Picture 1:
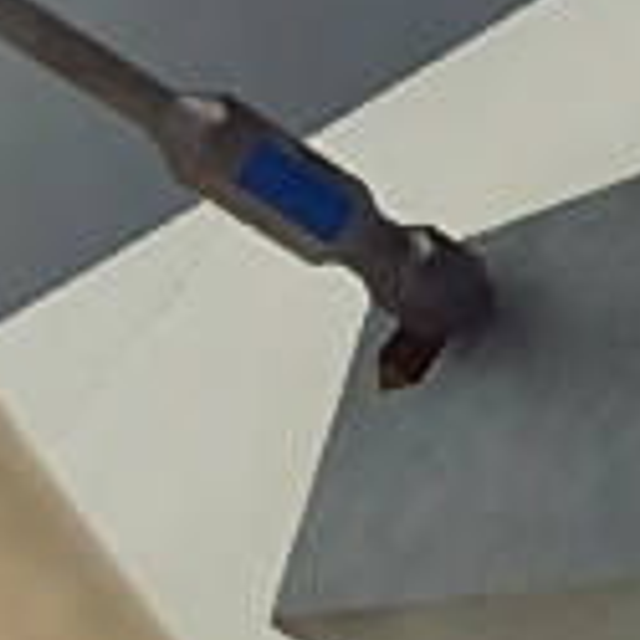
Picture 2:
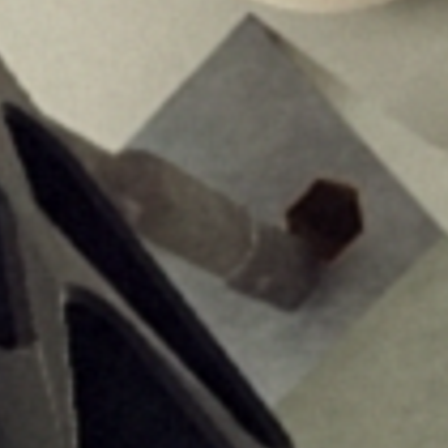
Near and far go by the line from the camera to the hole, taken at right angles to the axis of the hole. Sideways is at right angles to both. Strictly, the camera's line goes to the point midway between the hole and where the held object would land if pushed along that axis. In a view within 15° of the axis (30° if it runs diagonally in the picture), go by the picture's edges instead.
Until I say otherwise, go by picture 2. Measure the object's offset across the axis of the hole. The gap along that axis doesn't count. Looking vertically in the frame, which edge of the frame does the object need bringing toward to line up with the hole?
The top edge
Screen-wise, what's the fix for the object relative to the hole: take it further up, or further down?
Take it further up on the screen.
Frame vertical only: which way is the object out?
Toward the bottom
